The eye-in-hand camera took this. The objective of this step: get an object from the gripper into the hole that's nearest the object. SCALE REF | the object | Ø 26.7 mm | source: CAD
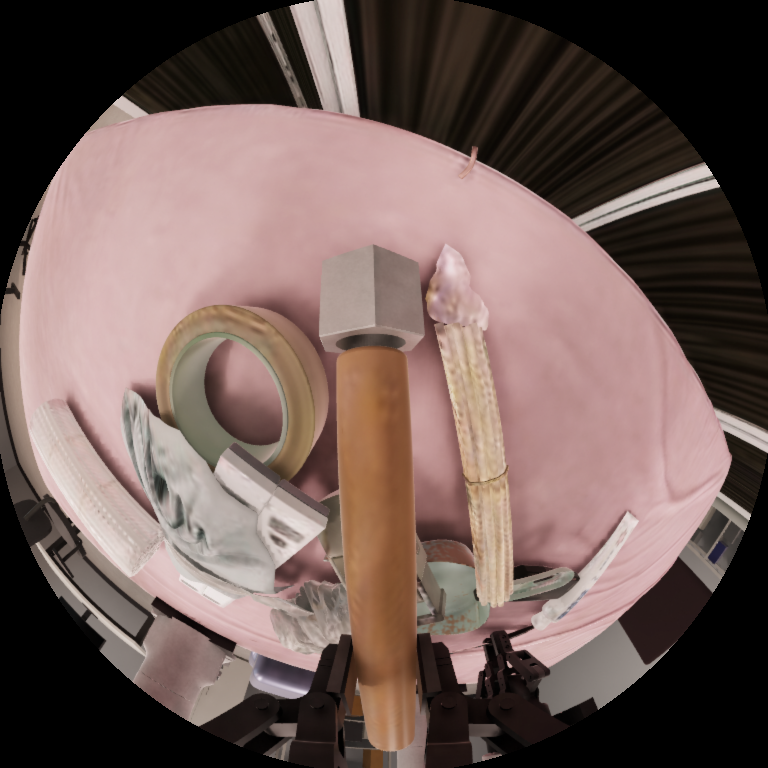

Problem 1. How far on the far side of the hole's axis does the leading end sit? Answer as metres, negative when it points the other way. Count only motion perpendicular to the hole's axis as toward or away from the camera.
-0.0020
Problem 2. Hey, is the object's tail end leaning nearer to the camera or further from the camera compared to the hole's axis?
Nearer
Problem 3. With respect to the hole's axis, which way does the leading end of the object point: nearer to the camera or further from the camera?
Further
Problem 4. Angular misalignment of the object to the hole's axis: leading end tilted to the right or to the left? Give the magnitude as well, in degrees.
0°
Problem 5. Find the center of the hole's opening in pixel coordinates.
(370, 344)
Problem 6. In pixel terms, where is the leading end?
(371, 356)
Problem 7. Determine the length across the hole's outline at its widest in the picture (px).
70 px
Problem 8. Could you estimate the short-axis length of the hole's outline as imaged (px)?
19 px
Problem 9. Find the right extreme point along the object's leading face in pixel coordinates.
(406, 355)
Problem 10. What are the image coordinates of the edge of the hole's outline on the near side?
(370, 333)
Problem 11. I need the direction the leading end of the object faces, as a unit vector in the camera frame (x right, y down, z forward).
[-0.04, -0.97, 0.22]
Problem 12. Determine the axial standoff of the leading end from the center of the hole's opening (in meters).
0.0055 m
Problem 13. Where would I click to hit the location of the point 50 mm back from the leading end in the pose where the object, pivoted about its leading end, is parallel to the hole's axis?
(376, 488)
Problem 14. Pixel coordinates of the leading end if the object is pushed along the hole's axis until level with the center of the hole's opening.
(371, 342)
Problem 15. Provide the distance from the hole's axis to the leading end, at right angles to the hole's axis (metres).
0.0020 m
